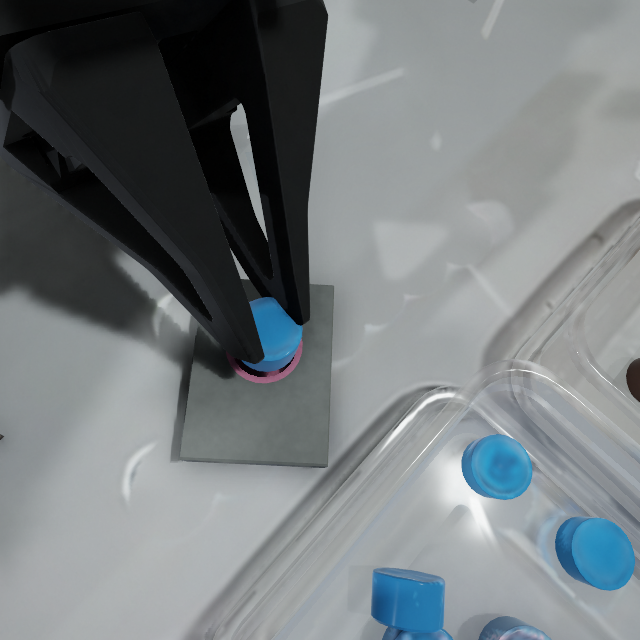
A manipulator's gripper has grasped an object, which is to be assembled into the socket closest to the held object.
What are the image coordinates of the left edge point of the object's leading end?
(233,344)

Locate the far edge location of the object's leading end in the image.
(262,313)

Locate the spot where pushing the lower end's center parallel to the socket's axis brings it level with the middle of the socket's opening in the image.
(266,344)

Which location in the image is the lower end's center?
(265,342)

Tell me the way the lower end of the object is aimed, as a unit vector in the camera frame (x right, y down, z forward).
[-0.17, 0.40, 0.90]

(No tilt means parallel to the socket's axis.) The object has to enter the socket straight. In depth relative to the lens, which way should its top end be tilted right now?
Toward the lens

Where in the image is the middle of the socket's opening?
(264,345)

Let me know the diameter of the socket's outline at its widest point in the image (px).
65

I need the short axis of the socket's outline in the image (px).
62

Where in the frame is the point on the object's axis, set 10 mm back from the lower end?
(268,329)

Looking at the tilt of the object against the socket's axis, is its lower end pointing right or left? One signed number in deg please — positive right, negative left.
-6

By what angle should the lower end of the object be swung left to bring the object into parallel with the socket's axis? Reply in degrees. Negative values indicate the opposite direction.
-6

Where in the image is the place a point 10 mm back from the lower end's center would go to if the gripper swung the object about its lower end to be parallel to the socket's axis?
(264,332)
